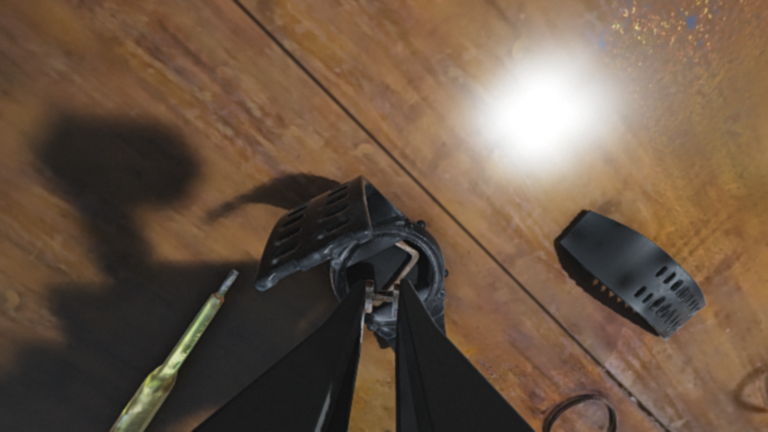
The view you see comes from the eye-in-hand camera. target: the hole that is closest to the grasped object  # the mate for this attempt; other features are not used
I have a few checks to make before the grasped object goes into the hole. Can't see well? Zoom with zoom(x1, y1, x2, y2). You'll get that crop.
zoom(310, 200, 480, 370)
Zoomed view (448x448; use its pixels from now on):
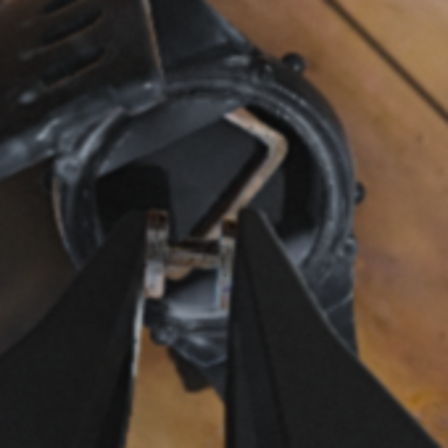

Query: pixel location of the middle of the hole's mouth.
[209, 210]

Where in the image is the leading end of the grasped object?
[192, 252]

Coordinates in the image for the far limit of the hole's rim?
[224, 313]

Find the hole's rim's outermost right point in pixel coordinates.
[325, 192]

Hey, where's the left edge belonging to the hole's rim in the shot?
[92, 228]

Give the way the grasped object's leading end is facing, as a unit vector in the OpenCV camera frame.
[0.05, -0.32, 0.95]

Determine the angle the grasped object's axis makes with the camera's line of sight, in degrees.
34°

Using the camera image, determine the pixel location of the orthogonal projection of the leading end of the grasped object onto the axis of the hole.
[214, 234]

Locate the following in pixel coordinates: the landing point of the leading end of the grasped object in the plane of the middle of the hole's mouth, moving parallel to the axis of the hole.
[189, 228]

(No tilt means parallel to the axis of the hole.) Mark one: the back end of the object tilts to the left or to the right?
left

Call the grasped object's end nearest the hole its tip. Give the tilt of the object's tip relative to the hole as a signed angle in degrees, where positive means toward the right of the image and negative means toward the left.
+7°

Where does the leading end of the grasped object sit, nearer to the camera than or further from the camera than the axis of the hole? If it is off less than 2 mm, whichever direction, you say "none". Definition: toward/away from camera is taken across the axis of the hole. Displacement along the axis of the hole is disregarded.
further

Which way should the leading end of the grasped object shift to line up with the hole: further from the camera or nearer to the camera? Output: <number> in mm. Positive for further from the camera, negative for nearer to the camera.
-2.5
